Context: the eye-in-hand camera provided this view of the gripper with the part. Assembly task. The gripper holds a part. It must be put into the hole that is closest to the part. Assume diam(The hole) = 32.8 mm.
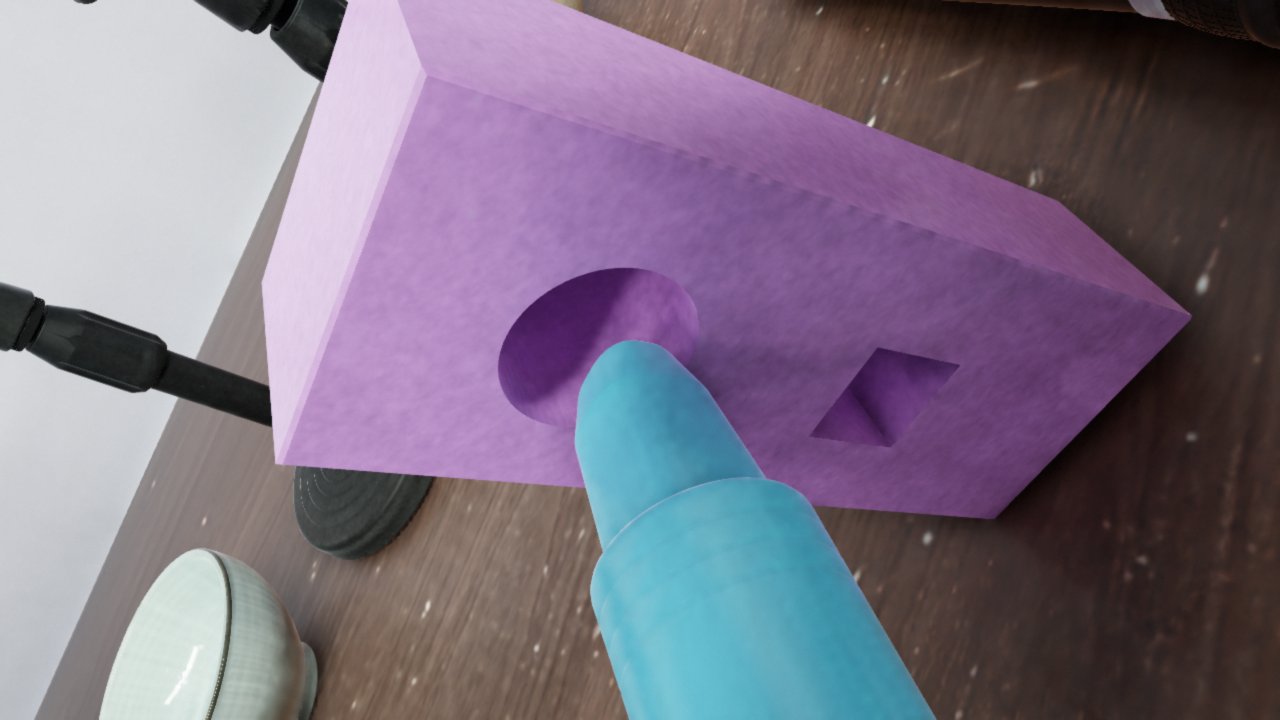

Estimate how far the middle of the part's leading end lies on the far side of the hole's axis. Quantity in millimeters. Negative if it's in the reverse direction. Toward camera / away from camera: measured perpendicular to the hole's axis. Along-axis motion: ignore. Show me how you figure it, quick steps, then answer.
Leading end at (623, 377), hole at (601, 352)
Gap along the axis ≈ 1.0 mm
Pushed straight in, it lands at (621, 373)
Its miss has a component of 26.8 px away from the camera
Scale that way ≈ 4.31 px/mm
Offset = 26.8 / 4.31 = 6.2 mm
So: +6.2
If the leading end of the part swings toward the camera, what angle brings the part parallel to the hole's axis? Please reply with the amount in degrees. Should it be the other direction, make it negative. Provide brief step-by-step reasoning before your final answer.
Leading end at (623, 377)
50 mm back along its center line: (742, 648)
If it were straight, that would be at (749, 648)
The difference has a component of 2.5 px toward the camera
At about 3.51 px/mm, that's 2.5 / 3.51 = 0.7 mm
Its rear end leans asin(0.7 / 50) = 1° that way, so its leading end points away from the camera
So: +1
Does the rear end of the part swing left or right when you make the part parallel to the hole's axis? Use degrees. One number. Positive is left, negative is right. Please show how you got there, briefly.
Leading end at (623, 377)
50 mm back along its center line: (742, 648)
If it were straight, that would be at (749, 648)
The difference has a component of 5.6 px left
At about 8.09 px/mm, that's 5.6 / 8.09 = 0.7 mm
Its rear end leans asin(0.7 / 50) = 1° that way, so its leading end points right
So: -1
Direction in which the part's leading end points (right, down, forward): [-0.31, -0.66, 0.69]
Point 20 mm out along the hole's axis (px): (643, 445)
